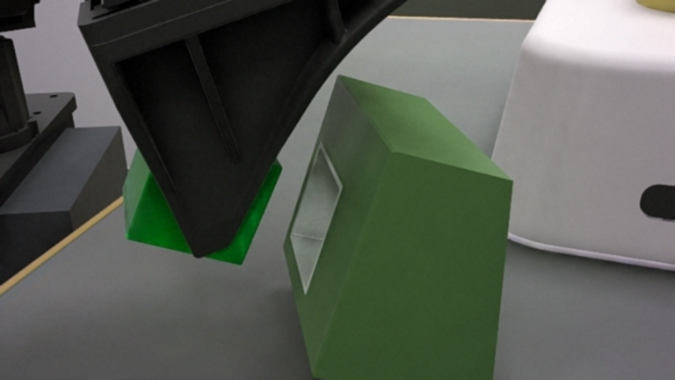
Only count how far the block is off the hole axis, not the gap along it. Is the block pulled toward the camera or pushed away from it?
pushed
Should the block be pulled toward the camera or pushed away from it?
pulled
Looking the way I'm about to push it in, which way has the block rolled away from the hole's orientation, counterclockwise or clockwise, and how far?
Counterclockwise, 2°.
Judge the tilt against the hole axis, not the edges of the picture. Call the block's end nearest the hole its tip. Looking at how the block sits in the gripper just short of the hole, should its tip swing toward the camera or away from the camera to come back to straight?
Its tip should swing 9° toward the camera.
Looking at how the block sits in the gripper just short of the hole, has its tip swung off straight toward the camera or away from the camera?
Its tip has swung 9° away from the camera.
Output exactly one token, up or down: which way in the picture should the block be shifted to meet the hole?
down
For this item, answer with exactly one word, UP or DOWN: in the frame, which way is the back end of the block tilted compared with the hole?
UP
